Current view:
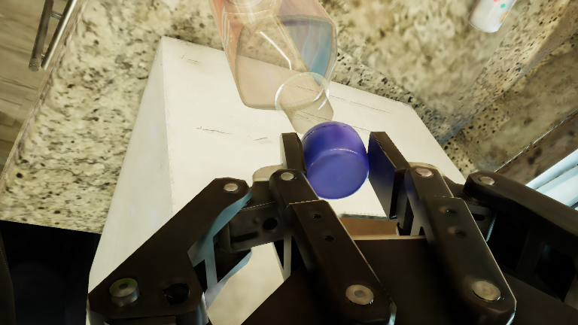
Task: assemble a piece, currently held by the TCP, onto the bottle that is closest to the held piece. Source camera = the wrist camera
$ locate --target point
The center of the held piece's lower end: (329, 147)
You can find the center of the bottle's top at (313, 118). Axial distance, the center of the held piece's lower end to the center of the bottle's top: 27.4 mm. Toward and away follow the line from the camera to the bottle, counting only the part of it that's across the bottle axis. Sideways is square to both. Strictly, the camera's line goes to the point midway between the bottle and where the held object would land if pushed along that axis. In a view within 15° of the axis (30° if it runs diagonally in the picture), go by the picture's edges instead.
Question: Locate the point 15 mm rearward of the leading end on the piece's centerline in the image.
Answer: (334, 166)
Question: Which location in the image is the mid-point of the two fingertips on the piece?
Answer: (332, 150)
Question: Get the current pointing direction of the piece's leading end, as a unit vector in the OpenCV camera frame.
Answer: [-0.06, -0.60, 0.80]
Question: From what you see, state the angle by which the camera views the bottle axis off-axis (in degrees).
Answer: 46
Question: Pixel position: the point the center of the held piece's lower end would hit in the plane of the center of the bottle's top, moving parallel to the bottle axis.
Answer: (310, 110)
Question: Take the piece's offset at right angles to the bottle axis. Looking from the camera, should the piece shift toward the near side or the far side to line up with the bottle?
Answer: Far side
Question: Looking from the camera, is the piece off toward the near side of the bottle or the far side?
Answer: Near side
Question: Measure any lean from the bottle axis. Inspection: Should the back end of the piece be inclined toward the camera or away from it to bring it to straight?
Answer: The back end should be inclined 16° away from the camera.
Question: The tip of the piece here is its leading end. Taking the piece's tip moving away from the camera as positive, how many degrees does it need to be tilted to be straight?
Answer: -16°
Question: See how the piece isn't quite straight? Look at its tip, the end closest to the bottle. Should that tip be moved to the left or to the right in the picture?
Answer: Left
